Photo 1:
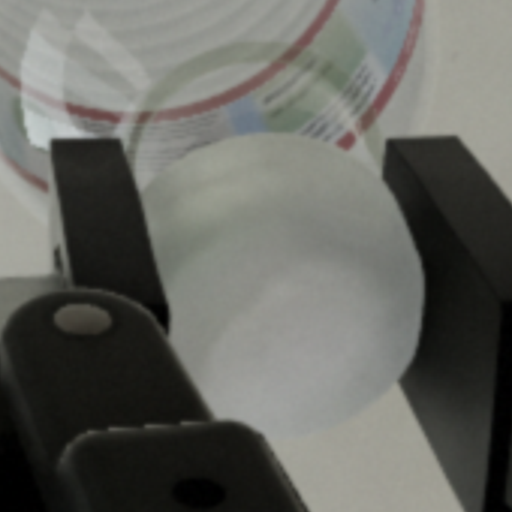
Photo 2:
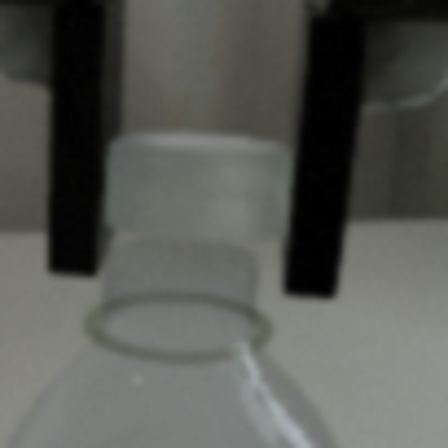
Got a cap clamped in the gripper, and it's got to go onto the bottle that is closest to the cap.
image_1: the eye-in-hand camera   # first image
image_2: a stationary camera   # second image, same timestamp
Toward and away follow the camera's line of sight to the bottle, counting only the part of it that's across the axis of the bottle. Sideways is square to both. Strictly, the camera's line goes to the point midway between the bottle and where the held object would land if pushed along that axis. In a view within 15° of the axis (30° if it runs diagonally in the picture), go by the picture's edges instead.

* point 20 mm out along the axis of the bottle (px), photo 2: (185, 119)
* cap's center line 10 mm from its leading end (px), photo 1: (276, 319)
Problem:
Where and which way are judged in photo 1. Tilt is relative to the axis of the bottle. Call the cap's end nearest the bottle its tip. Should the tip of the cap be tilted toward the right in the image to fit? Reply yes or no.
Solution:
no
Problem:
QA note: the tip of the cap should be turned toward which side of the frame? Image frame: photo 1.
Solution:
Left
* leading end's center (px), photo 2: (197, 223)
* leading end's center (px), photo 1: (257, 259)
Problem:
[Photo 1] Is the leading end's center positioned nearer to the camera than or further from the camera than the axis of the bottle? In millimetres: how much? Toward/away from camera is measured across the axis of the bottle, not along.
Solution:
further, 1.6 mm
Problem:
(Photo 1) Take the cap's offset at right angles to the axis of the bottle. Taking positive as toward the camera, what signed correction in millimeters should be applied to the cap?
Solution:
+1.6 mm
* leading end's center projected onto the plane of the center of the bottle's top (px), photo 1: (248, 237)
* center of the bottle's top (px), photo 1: (271, 212)
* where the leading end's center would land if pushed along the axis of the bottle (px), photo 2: (196, 252)
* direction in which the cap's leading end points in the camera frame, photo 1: [-0.03, -0.45, 0.89]
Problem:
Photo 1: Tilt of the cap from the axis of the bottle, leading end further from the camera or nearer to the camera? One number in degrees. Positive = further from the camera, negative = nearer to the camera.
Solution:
-4
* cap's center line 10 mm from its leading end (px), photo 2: (201, 154)
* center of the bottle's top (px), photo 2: (180, 257)
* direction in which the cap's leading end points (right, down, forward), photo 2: [-0.04, 0.97, 0.22]
